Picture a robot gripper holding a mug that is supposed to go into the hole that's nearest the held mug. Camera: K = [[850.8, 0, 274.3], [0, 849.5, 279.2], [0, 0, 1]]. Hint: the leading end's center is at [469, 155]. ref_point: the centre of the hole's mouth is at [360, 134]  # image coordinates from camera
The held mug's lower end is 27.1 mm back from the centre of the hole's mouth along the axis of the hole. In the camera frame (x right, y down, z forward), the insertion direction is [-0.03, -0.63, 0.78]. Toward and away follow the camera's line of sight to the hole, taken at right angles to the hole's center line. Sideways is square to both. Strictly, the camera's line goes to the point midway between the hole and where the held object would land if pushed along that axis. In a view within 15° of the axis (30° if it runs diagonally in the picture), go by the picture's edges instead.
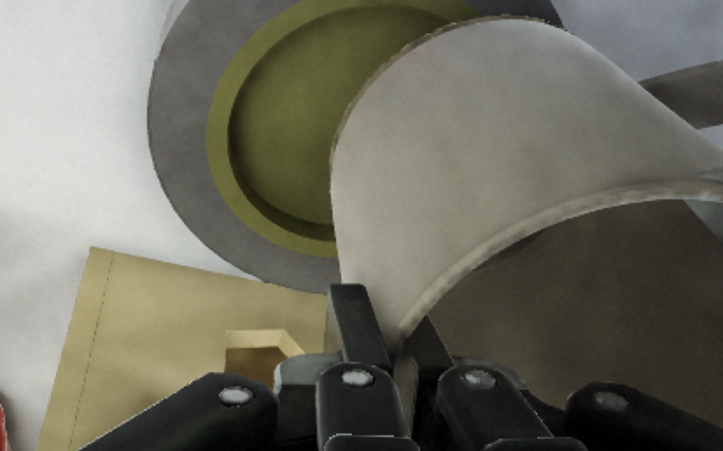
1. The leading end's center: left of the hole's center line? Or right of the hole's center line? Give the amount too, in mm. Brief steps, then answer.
Leading end at [469, 155], hole at [360, 134]
Gap along the axis ≈ 27.1 mm
Pushed straight in, it lands at [451, 111]
Its miss has a component of 94.3 px right
Scale that way ≈ 3.26 px/mm
Offset = 94.3 / 3.26 = 28.9 mm
Final answer: Right, 28.9 mm
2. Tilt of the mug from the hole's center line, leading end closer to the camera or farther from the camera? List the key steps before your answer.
Leading end at [469, 155]
50 mm back along its center line: [519, 247]
If it were straight, that would be at [512, 262]
The difference has a component of 12.4 px closer to the camera
At about 3.2 px/mm, that's 12.4 / 3.2 = 3.9 mm
Its back end leans asin(3.9 / 50) = 4° that way, so its leading end points farther from the camera
Final answer: Farther
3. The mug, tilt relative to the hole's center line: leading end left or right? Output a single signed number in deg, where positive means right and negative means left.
-3
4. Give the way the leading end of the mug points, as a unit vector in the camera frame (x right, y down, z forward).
[-0.05, -0.55, 0.83]
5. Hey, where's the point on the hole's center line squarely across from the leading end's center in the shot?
[369, 180]
